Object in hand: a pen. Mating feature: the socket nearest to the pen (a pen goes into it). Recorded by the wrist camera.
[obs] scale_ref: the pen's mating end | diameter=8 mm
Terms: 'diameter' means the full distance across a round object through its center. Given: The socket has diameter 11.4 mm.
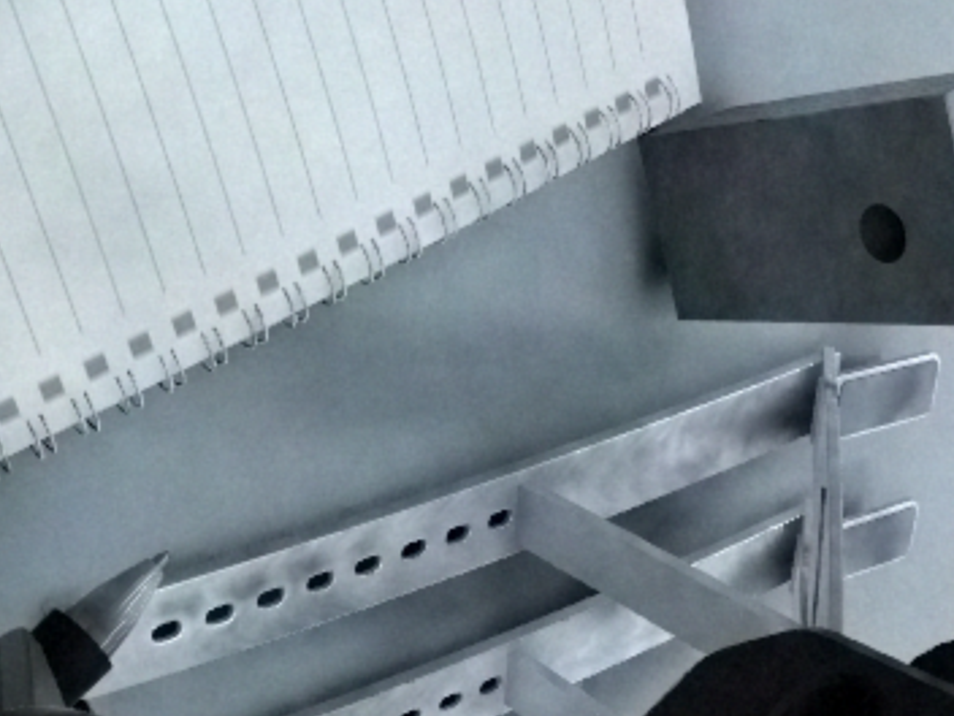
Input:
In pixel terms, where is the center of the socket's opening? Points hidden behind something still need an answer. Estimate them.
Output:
[882, 233]
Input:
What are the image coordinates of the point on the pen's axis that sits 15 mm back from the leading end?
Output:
[91, 629]
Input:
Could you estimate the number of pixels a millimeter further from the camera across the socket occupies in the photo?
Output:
3.9
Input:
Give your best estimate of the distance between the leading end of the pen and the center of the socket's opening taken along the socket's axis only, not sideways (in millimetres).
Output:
154.0 mm
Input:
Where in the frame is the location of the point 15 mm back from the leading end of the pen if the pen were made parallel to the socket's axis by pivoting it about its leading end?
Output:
[67, 589]
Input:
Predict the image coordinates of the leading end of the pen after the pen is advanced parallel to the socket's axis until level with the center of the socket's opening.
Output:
[887, 246]
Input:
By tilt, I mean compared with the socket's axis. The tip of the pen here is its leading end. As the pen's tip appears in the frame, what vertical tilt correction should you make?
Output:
Tip tilted down
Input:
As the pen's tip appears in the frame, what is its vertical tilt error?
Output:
Tip tilted up
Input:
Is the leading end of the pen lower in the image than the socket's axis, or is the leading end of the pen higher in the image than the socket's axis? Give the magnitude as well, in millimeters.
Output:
Lower, 2.5 mm
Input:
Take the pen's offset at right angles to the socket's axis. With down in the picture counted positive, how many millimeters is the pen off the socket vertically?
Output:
2.5 mm
